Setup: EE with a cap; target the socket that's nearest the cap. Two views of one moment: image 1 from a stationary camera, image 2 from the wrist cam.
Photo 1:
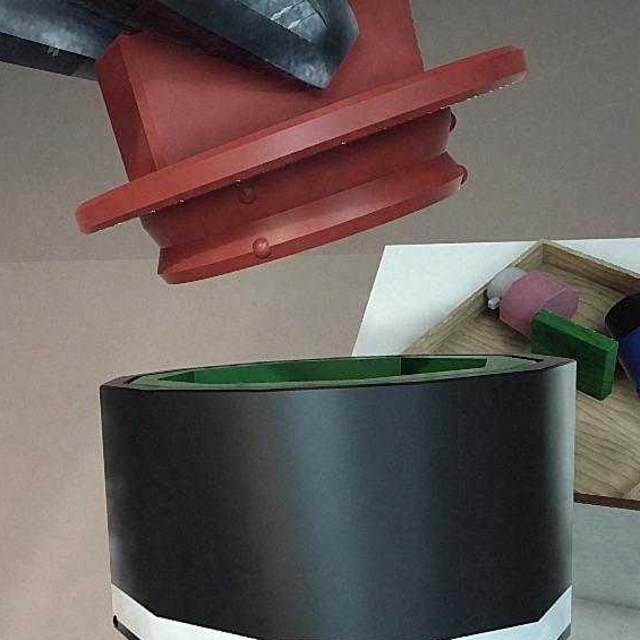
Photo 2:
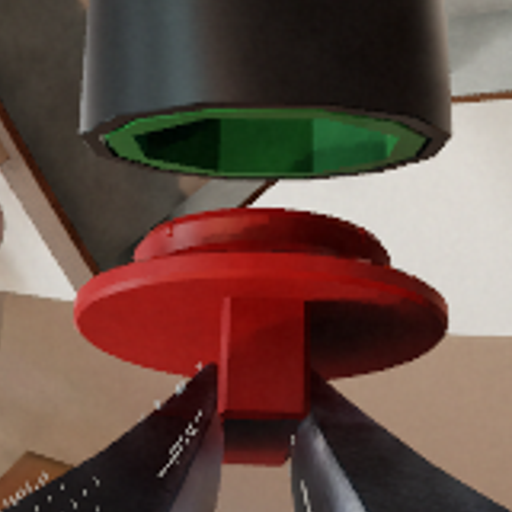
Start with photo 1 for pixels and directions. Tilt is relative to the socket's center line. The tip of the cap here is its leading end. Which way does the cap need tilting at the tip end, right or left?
Left
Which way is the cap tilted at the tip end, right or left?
Right
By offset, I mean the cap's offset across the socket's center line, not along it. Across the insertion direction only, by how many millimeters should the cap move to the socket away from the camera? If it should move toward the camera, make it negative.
+1.3 mm
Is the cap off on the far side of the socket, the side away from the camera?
No
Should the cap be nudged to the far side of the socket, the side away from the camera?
Yes
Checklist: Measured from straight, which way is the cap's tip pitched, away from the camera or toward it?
The tip is pitched 10° away from the camera.
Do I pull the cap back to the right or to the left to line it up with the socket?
right
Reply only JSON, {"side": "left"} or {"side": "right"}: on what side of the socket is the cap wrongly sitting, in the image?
{"side": "left"}
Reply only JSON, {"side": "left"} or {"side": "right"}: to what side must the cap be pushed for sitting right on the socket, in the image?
{"side": "right"}
